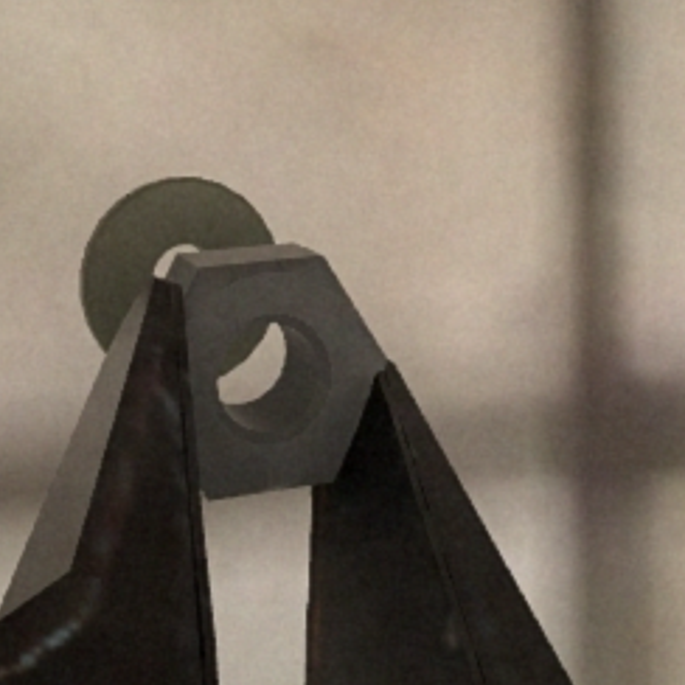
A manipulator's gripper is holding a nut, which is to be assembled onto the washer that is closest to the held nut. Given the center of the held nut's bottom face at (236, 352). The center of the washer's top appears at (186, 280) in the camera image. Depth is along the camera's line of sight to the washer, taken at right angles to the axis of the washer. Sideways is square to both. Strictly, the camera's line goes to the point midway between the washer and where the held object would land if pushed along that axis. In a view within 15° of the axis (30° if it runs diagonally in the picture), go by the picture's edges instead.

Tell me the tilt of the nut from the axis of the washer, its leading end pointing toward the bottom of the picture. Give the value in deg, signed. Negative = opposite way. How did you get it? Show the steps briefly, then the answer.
Leading end at (236, 352)
10 mm back along its center line: (280, 386)
If it were straight, that would be at (289, 371)
The difference has a component of 17.1 px toward the bottom of the picture
At about 16.33 px/mm, that's 17.1 / 16.33 = 1.0 mm
Its rear end leans asin(1.0 / 10) = 6° that way, so its leading end points toward the top of the picture
Answer: -6

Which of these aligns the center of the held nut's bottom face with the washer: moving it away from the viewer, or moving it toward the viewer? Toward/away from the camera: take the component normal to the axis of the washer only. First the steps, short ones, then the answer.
Leading end at (236, 352), washer at (186, 280)
Gap along the axis ≈ 7.9 mm
Pushed straight on, it lands at (202, 339)
Its miss has a component of 31.8 px away from the viewer
Scale that way ≈ 12.31 px/mm
Offset = 31.8 / 12.31 = 2.6 mm
Answer: toward

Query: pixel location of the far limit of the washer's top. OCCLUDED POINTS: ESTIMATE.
(279, 309)

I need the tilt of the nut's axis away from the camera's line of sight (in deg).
21

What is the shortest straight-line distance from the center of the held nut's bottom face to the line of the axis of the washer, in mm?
4.7
